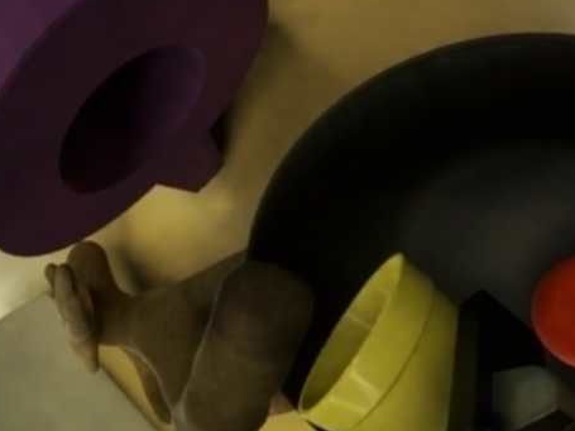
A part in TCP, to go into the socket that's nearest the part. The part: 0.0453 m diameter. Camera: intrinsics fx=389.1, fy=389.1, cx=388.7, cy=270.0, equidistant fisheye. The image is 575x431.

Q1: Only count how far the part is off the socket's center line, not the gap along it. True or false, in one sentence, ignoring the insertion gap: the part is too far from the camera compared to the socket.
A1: False, it is not too far from the camera.

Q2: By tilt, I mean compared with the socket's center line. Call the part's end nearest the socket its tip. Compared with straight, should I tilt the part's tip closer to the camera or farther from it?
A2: Closer to the camera.

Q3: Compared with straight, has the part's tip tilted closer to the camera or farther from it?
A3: Farther from the camera.

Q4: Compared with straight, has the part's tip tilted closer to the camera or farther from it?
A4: Farther from the camera.

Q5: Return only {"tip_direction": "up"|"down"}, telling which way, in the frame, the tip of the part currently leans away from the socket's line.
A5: {"tip_direction": "down"}
